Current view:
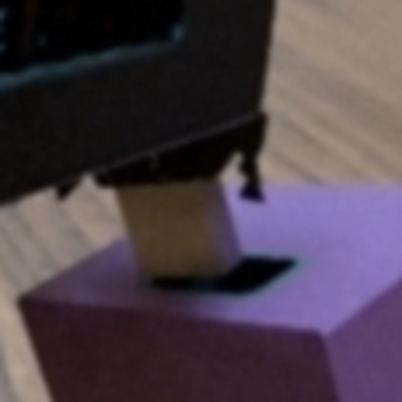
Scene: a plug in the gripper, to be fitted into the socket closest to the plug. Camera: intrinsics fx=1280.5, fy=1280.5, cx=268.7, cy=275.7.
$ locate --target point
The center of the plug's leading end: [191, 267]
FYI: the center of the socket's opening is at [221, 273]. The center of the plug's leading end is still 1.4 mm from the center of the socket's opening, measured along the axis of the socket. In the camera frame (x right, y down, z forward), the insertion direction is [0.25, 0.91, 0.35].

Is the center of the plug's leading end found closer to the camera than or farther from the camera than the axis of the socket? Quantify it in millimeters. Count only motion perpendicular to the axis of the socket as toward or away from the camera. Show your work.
Leading end at [191, 267], socket at [221, 273]
Gap along the axis ≈ 1.4 mm
Pushed straight in, it lands at [194, 278]
Its miss has a component of 2.1 px farther from the camera
Scale that way ≈ 2.94 px/mm
Offset = 2.1 / 2.94 = 0.7 mm
Final answer: farther, 0.7 mm
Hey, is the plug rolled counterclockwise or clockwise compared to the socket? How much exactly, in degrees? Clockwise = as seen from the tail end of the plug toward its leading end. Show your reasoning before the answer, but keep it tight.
Across its leading end, its midline runs from [149, 269] to [235, 266]
Matched to the socket, that would run from [155, 264] to [229, 270]
So it's rolled about 11° counterclockwise
Final answer: counterclockwise, 11°
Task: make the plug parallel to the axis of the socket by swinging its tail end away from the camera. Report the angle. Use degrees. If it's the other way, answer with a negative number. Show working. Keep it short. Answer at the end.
If it were straight, the plug would be seen about 71° from end-on
It's seen about 71° from end-on
Its tail end leans 71 - 71 = 0°
Final answer: 0
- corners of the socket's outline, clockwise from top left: [141, 286], [197, 252], [305, 259], [250, 296]
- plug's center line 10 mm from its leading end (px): [167, 185]
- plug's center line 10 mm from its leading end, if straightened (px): [167, 185]
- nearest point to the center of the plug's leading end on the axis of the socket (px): [218, 261]
